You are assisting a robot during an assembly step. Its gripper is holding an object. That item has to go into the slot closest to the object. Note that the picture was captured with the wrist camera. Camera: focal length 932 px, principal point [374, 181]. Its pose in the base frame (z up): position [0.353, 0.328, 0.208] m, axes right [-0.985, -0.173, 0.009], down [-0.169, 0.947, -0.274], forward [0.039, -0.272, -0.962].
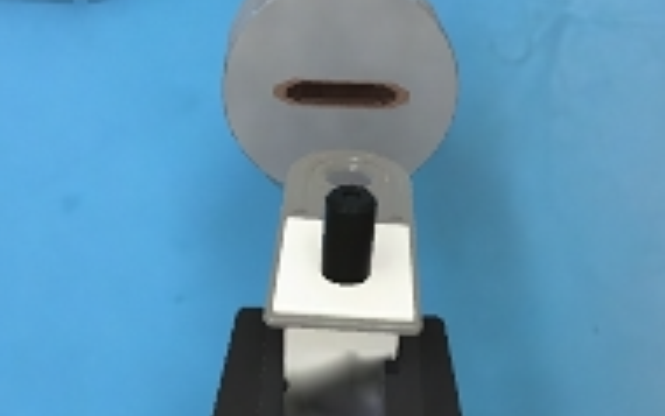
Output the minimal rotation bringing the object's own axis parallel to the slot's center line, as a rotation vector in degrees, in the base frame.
[2, -3, 4]
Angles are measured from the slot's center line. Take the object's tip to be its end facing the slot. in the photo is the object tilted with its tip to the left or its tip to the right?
right
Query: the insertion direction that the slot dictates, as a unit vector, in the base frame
[0.20, -0.66, -0.73]
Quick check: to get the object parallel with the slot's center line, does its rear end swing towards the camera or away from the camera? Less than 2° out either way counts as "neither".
neither
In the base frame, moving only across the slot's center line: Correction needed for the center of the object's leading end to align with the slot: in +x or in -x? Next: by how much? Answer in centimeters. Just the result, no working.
0.02 cm -x
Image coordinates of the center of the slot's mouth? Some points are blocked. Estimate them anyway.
[341, 94]
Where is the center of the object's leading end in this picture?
[350, 152]
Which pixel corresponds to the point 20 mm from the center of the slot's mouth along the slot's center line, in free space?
[349, 144]
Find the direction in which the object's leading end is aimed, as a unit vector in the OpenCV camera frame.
[0.00, -0.49, 0.87]
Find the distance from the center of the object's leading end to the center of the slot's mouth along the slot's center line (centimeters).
2.31
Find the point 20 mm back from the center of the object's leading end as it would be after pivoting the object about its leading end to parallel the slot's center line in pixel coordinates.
[361, 220]
